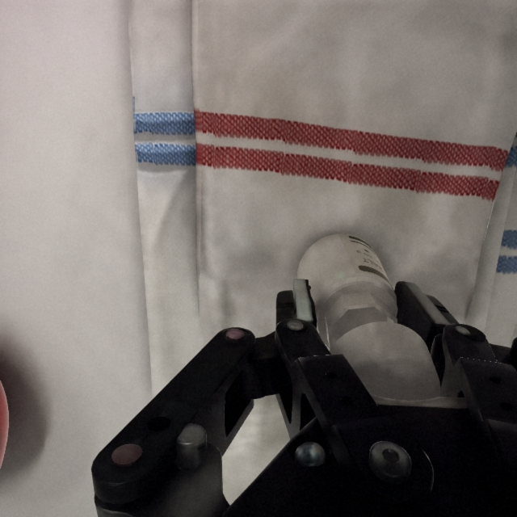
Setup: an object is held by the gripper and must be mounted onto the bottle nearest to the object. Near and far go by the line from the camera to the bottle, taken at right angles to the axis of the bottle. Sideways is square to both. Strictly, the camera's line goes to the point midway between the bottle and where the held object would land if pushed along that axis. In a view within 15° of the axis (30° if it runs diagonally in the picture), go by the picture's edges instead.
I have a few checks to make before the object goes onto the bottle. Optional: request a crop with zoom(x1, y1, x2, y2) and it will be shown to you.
zoom(290, 230, 490, 430)
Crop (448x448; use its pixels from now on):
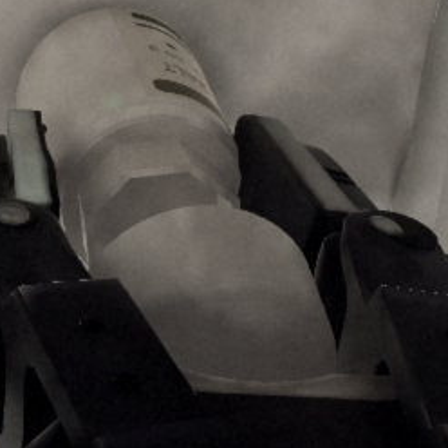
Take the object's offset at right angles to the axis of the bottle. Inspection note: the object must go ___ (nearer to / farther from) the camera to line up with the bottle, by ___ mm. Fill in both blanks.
Farther from, 6 mm
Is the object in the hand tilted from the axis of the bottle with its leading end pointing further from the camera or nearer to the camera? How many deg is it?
1° nearer
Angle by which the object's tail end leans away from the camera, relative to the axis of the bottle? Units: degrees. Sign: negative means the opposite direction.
+1
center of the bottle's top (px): [163, 235]
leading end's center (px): [193, 312]
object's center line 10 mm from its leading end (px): [211, 360]
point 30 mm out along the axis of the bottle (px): [205, 347]
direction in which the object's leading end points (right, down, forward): [0.04, -0.36, 0.93]
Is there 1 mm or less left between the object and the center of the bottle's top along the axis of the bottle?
no
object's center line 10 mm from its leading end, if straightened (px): [210, 359]
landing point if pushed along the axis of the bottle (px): [153, 208]
